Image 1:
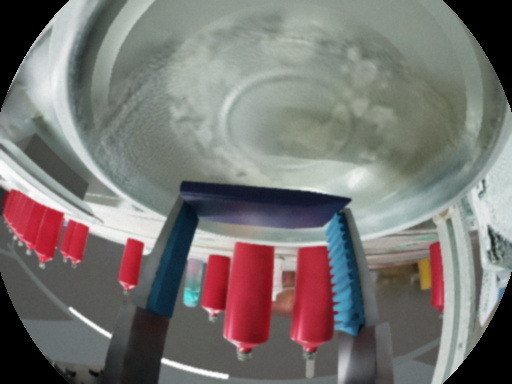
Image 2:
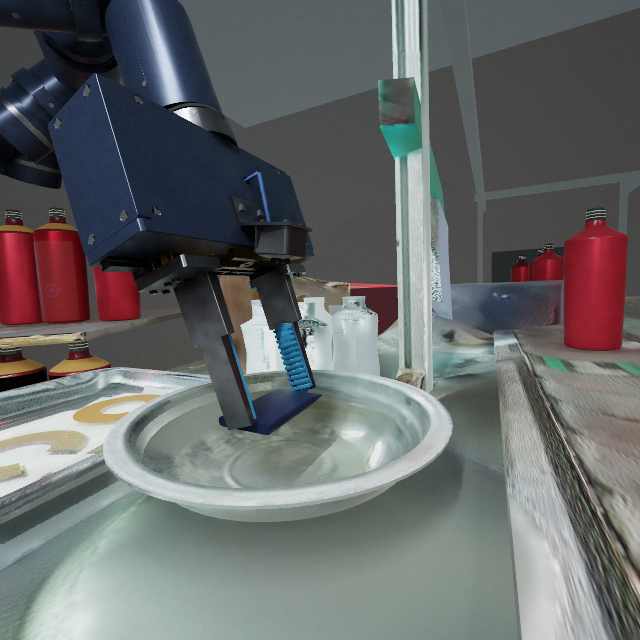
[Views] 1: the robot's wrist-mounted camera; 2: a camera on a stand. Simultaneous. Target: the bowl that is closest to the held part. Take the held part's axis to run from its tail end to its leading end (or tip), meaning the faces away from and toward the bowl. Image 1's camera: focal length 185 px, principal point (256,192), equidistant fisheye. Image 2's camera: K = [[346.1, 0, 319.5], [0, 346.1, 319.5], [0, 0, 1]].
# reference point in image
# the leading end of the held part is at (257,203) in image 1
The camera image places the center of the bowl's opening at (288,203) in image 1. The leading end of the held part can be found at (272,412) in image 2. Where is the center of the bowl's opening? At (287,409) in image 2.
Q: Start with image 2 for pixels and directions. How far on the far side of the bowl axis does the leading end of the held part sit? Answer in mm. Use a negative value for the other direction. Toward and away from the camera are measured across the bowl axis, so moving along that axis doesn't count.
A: -10
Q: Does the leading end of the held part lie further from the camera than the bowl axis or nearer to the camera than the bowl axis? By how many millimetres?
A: Nearer, 10 mm
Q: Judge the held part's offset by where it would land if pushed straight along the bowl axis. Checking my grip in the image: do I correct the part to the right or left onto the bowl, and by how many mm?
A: Right, 9 mm
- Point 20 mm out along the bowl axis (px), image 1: (286,247)
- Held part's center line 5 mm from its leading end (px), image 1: (256,214)
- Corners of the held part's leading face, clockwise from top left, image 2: (219,425), (274,396), (317,402), (270,436)
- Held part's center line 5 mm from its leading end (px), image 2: (272,405)
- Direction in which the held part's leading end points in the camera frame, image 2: [0.03, 0.99, 0.10]
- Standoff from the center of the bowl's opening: 2 mm
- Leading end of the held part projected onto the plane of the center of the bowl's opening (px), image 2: (272,415)
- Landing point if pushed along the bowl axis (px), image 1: (258,199)
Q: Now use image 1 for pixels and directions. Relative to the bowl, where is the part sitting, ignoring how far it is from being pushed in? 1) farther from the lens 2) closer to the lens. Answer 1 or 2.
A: 2
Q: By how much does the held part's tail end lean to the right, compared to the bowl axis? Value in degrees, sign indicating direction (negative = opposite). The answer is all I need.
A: -1
